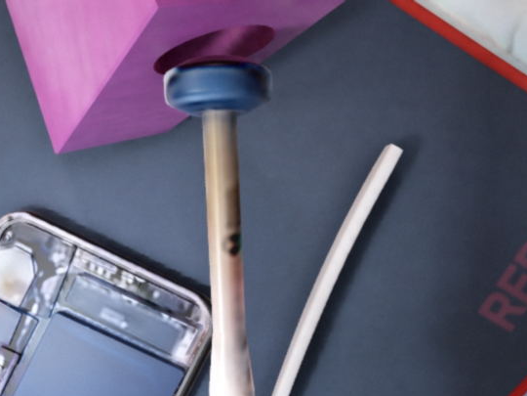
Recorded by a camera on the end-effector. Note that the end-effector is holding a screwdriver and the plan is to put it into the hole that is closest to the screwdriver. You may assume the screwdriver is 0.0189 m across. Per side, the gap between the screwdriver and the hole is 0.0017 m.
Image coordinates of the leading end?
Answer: [217, 63]
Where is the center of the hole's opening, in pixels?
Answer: [214, 52]
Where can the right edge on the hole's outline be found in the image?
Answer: [275, 33]
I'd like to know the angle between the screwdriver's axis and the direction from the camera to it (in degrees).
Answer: 76.9
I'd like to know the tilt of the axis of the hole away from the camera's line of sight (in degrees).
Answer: 75.1
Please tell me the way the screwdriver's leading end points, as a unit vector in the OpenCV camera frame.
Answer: [-0.03, -0.98, -0.17]
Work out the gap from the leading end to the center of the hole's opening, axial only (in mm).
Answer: 2.3
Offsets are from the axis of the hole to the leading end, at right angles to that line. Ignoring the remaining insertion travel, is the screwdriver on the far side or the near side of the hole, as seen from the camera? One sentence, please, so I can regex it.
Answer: It is on the near side.
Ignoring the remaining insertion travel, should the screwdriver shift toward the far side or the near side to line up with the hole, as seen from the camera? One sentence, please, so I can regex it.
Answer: It should shift toward the far side.
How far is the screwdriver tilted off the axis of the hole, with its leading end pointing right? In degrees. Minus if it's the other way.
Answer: 13.7
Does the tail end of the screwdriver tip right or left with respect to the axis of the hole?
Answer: Left
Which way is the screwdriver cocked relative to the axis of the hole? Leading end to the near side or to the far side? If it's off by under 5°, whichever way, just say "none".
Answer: none
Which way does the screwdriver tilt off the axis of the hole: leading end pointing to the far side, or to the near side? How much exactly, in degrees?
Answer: 0.4° to the near side
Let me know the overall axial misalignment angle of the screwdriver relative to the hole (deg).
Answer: 13.7
